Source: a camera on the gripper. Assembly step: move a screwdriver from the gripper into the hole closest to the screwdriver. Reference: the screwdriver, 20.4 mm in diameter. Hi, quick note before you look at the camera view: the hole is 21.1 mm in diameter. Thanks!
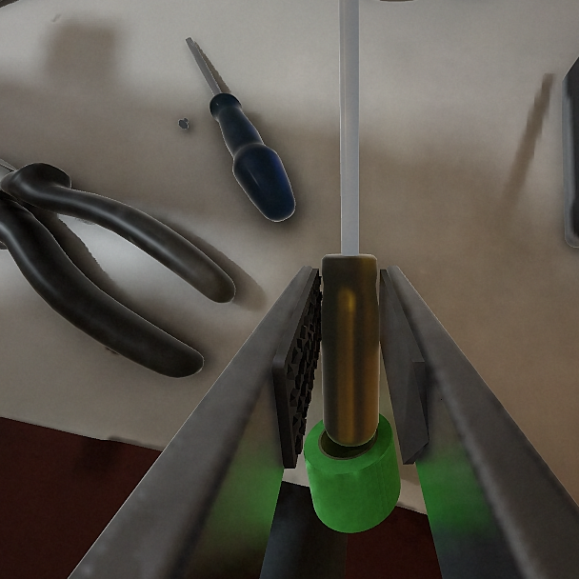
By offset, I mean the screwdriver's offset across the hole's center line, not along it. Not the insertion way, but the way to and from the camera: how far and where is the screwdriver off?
2.2 mm too close to the camera
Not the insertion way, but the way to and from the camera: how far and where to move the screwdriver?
2.2 mm farther from the camera
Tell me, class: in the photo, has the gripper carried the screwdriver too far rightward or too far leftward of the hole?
It has carried it too far rightward.
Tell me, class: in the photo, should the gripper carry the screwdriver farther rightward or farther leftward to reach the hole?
It should carry it farther leftward.
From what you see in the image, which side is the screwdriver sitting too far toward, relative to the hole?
The right
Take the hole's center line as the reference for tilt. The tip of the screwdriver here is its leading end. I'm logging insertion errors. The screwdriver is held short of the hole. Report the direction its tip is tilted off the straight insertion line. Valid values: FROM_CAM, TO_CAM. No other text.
FROM_CAM
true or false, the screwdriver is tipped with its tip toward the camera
false
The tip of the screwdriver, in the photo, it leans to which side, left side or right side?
left
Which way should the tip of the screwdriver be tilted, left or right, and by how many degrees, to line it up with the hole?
Right, 8 degrees
